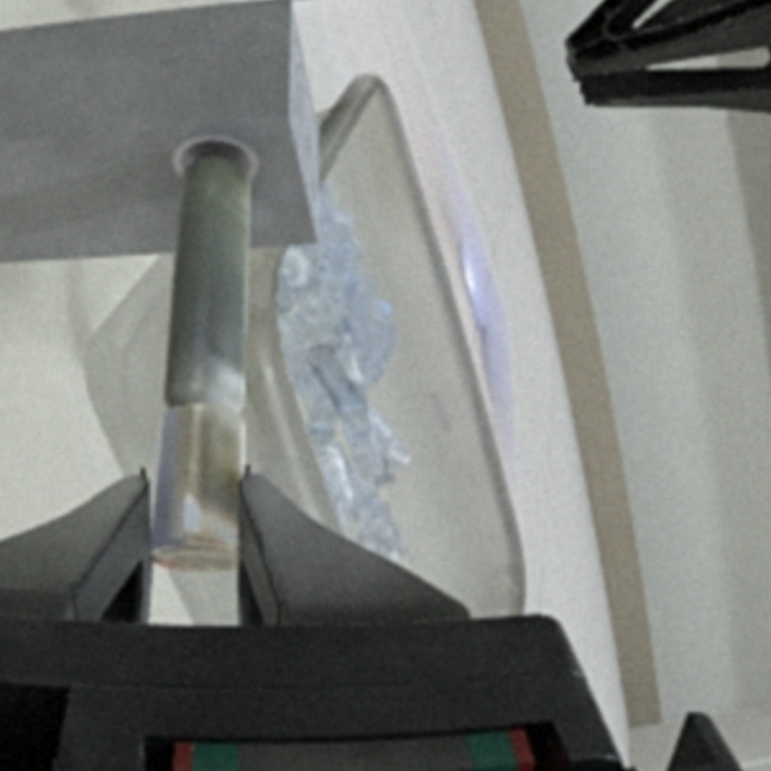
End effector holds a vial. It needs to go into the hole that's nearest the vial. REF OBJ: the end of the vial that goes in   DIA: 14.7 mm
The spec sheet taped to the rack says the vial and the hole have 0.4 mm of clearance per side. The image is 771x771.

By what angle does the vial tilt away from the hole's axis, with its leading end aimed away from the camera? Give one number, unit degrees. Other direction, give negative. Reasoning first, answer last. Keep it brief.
Leading end at (215, 176)
50 mm back along its center line: (204, 391)
If it were straight, that would be at (200, 395)
The difference has a component of 3.4 px toward the camera
At about 2.27 px/mm, that's 3.4 / 2.27 = 1.5 mm
Its back end leans asin(1.5 / 50) = 2° that way, so its leading end points away from the camera
=> 2
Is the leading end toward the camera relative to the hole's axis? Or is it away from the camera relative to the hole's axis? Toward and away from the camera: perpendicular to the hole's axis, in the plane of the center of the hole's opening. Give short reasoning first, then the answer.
Leading end at (215, 176), hole at (215, 163)
Gap along the axis ≈ 5.0 mm
Pushed straight in, it lands at (217, 157)
Its miss has a component of 5.9 px toward the camera
Scale that way ≈ 2.89 px/mm
Offset = 5.9 / 2.89 = 2.0 mm
=> toward
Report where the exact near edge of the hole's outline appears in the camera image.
(217, 140)
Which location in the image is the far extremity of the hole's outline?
(214, 184)
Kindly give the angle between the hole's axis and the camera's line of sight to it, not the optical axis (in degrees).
52°
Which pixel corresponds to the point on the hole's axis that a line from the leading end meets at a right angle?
(214, 181)
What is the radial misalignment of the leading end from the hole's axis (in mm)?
2.0 mm
